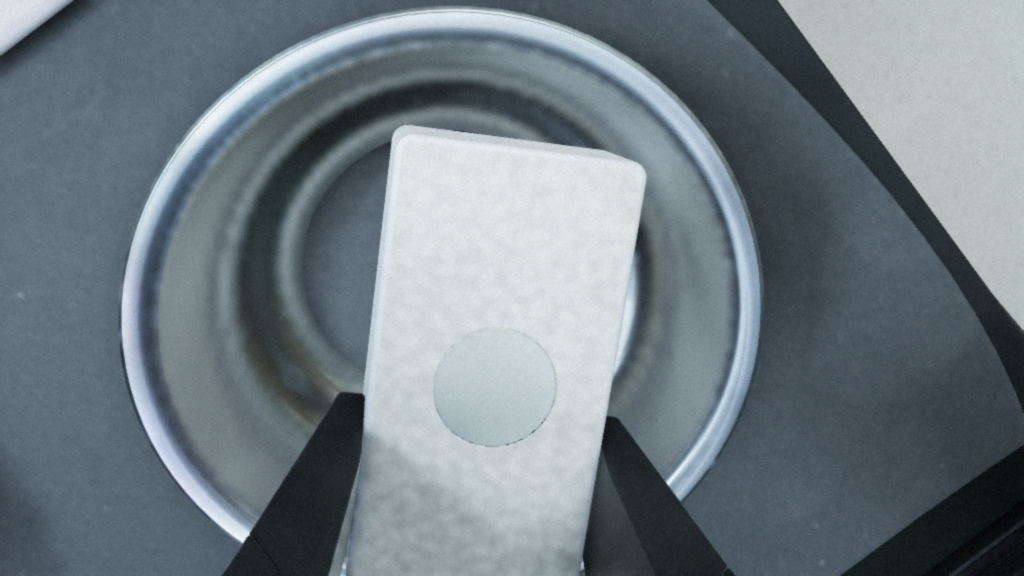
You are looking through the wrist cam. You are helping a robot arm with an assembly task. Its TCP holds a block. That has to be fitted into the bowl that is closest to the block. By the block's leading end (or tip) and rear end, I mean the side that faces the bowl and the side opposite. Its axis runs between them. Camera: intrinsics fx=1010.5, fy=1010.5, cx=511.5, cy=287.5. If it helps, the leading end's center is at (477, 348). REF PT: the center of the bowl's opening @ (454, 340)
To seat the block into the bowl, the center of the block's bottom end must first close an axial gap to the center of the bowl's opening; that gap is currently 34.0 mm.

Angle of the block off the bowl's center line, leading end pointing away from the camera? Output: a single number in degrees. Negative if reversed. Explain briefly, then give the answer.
If it were straight, the block would be seen about 23° from end-on
It's seen about 17° from end-on
Its rear end leans 23 - 17 = 6° toward the camera, so its leading end points away from the camera
Answer: +6
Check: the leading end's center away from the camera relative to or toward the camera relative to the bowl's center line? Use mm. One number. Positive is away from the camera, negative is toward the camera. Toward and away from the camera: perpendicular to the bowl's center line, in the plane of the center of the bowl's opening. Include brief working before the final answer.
Leading end at (477, 348), bowl at (454, 340)
Gap along the axis ≈ 34.0 mm
Pushed straight in, it lands at (465, 283)
Its miss has a component of 54.7 px toward the camera
Scale that way ≈ 4.68 px/mm
Offset = 54.7 / 4.68 = 11.7 mm
Answer: -11.7
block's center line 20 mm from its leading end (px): (491, 386)
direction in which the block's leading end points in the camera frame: [-0.14, -0.22, 0.97]
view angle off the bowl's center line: 22°
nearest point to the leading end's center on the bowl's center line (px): (464, 414)
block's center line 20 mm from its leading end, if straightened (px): (487, 399)
